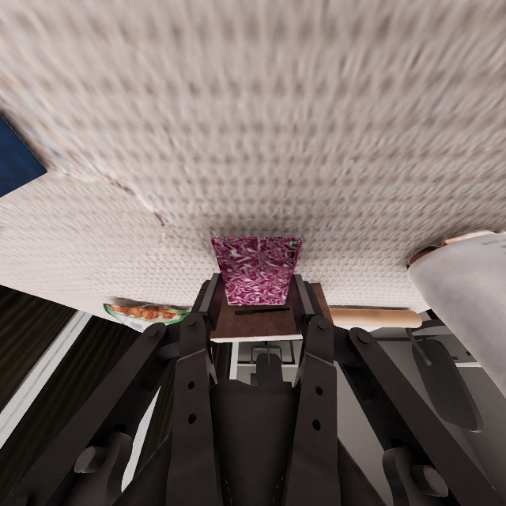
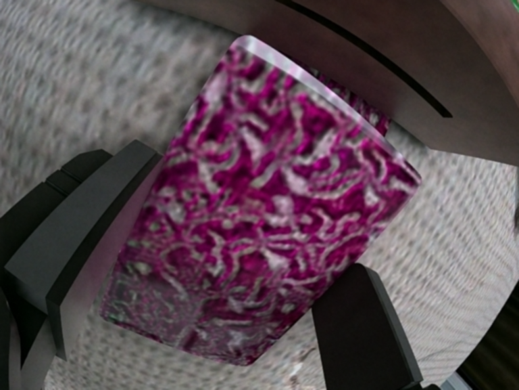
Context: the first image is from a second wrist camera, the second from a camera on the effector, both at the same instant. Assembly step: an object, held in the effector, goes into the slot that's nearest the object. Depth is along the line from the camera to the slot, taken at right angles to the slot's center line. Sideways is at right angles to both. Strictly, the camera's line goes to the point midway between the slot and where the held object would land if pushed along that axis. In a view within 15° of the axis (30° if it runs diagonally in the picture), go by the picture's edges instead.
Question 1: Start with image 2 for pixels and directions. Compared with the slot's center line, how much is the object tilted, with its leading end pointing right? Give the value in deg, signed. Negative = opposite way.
11
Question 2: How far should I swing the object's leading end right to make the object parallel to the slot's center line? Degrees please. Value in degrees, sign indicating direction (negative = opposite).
-11
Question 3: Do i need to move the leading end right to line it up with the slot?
No
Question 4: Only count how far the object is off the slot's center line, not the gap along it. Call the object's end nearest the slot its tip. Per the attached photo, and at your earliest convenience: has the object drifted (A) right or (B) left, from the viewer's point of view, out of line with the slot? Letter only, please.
A
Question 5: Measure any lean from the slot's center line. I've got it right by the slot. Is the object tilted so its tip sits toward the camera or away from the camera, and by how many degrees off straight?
Tip toward the camera, 2°
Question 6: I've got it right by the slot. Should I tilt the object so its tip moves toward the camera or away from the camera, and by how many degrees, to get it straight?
Tip away from the camera, 2°
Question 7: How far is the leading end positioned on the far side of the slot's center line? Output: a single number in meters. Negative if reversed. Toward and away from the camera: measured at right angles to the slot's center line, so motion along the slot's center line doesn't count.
0.004
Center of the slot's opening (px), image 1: [261, 311]
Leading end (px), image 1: [256, 304]
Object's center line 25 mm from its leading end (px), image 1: [256, 291]
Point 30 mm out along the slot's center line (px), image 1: [257, 301]
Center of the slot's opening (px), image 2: [368, 48]
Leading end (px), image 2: [355, 111]
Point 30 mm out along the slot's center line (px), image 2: [316, 175]
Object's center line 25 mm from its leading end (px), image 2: [289, 204]
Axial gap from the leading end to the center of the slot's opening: 0.014 m
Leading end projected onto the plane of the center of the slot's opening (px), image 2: [374, 60]
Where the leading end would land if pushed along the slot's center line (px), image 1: [258, 309]
